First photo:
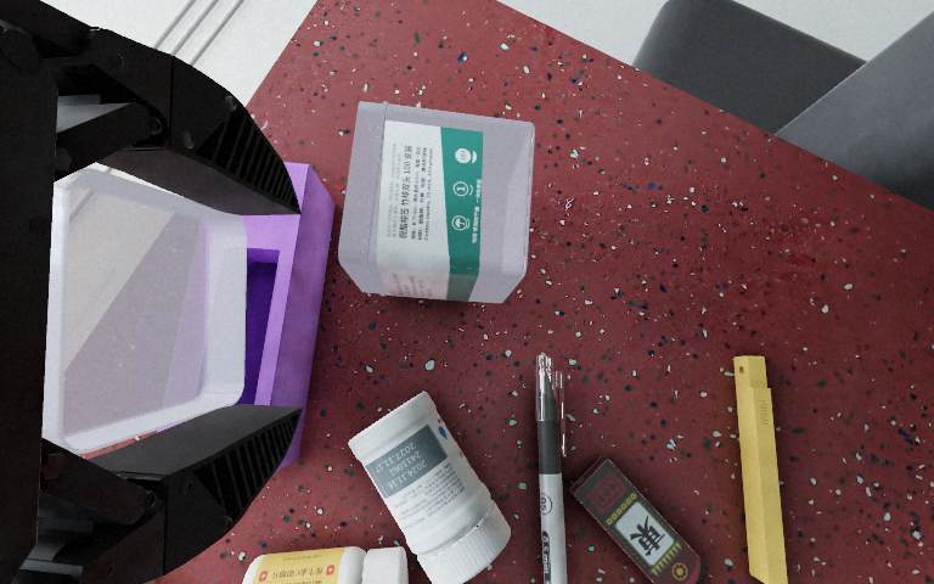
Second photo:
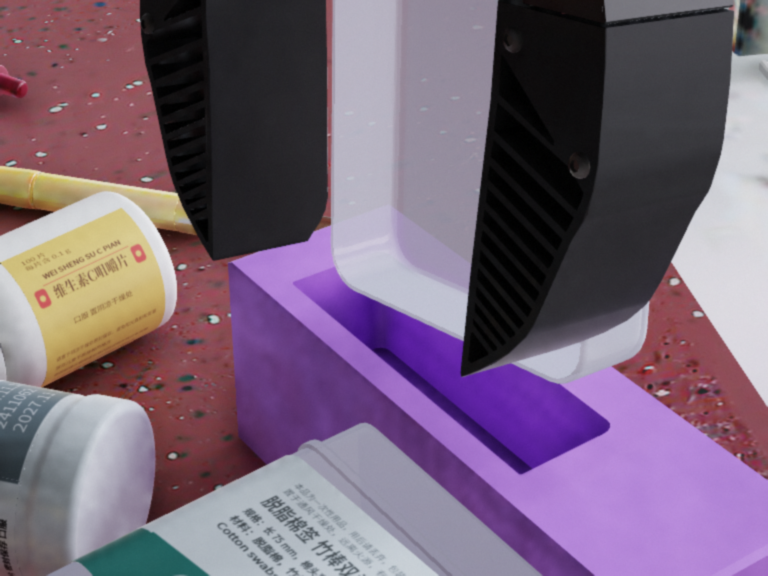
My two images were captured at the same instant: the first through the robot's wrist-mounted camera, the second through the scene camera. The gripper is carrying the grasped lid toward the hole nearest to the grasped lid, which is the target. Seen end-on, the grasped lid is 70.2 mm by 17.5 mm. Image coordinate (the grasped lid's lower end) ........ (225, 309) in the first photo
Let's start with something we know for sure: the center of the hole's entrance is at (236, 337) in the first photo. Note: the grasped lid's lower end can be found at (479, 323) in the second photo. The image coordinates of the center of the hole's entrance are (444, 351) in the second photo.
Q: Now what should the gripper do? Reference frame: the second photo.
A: Tilt the grasped lid's back end 12.7° toward the camera, pivoting on its leading end. Twist it 4.3° clockwise, as seen from its back end. Shift the grasped lid 6.5 mm left and 7.2 mm away from the camera. Then guide it straight in.
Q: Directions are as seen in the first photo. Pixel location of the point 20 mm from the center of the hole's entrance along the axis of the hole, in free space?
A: (211, 332)
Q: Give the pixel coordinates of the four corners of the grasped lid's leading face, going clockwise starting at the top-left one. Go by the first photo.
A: (206, 228), (247, 227), (244, 392), (202, 391)
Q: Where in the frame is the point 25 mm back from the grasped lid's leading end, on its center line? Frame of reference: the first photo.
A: (178, 309)
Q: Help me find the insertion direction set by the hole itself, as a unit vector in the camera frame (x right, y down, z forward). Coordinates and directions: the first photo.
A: [-0.03, 0.19, 0.98]
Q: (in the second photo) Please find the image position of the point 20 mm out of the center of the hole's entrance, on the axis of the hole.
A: (446, 265)
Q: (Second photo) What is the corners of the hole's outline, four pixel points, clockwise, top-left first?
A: (291, 282), (381, 248), (617, 428), (519, 474)
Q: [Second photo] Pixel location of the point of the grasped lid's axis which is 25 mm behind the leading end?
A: (484, 197)
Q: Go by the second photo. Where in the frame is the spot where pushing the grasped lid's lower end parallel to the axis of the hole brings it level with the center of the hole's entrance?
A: (477, 374)
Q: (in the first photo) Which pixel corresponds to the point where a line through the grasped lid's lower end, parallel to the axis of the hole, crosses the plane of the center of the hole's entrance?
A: (238, 313)
